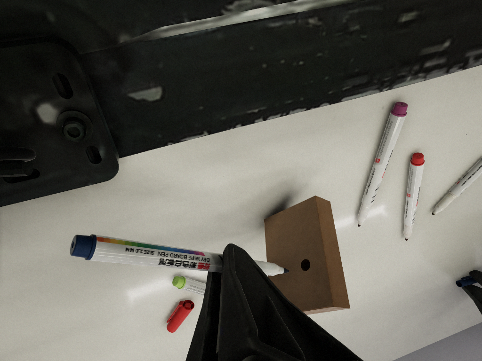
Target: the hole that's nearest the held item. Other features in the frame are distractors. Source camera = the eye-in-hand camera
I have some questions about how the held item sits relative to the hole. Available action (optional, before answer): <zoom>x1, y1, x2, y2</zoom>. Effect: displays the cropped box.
<zoom>230, 220, 330, 320</zoom>
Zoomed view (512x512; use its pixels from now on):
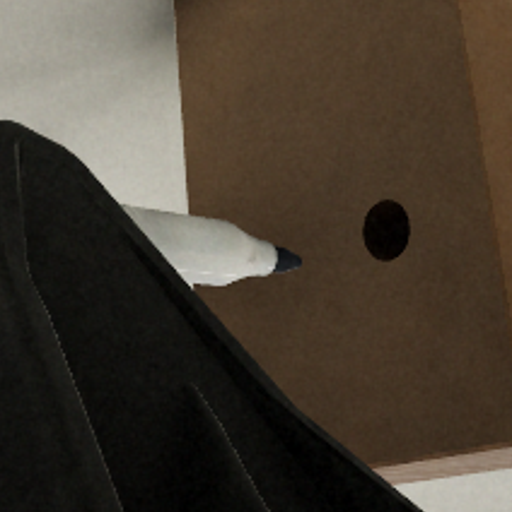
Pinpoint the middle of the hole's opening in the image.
[386, 230]
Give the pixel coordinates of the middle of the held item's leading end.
[300, 262]
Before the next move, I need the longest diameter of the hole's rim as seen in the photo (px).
62
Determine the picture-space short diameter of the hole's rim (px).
47
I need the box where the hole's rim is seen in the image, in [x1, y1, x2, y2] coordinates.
[363, 199, 409, 261]
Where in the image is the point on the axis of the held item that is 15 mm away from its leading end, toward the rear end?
[221, 252]
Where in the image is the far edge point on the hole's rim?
[363, 226]
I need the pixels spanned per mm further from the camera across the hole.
5.6
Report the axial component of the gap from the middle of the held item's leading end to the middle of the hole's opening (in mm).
14
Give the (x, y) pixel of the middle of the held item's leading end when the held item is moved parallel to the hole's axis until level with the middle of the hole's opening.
[371, 275]
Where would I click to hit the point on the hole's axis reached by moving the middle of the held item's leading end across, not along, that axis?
[315, 215]
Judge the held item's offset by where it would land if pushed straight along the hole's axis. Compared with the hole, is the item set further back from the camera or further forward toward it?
Further back
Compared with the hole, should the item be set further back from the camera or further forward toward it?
Further forward
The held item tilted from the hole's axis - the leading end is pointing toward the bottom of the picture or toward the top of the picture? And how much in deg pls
2.2° up
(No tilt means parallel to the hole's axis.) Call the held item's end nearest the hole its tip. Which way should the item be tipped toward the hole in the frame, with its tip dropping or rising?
dropping
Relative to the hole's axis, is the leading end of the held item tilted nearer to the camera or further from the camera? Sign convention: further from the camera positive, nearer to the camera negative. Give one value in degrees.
2.6
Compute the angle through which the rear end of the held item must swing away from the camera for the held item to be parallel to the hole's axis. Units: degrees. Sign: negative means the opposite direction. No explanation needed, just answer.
2.6
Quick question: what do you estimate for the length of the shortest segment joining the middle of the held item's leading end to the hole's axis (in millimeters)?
6
